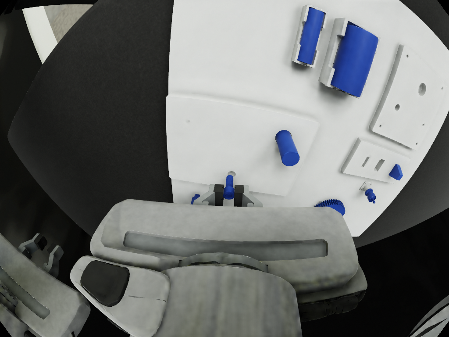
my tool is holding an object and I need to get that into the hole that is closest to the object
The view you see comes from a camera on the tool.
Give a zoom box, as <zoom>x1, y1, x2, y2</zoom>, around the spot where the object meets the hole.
<zoom>160, 140, 260, 240</zoom>
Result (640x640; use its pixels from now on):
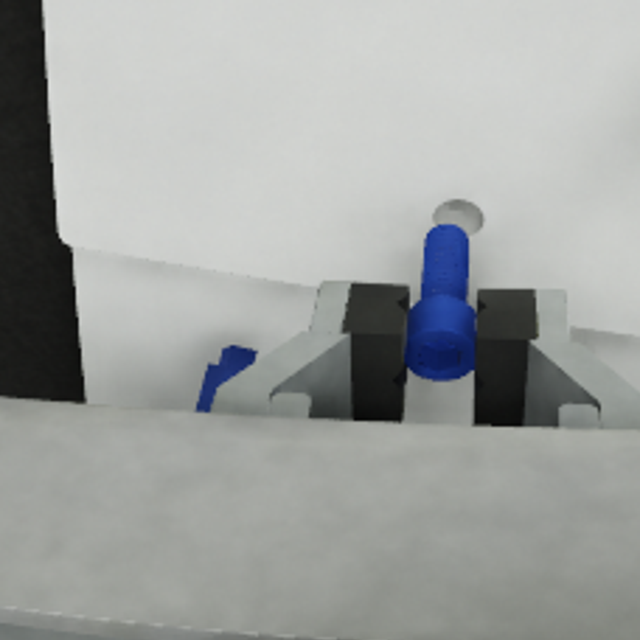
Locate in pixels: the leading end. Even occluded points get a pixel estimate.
(447, 240)
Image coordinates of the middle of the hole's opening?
(458, 219)
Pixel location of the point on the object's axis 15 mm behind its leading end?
(443, 299)
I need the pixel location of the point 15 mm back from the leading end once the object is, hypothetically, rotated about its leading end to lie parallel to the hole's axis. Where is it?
(441, 299)
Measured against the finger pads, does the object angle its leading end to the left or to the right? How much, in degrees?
0°
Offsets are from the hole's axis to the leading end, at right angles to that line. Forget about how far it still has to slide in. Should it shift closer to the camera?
Yes
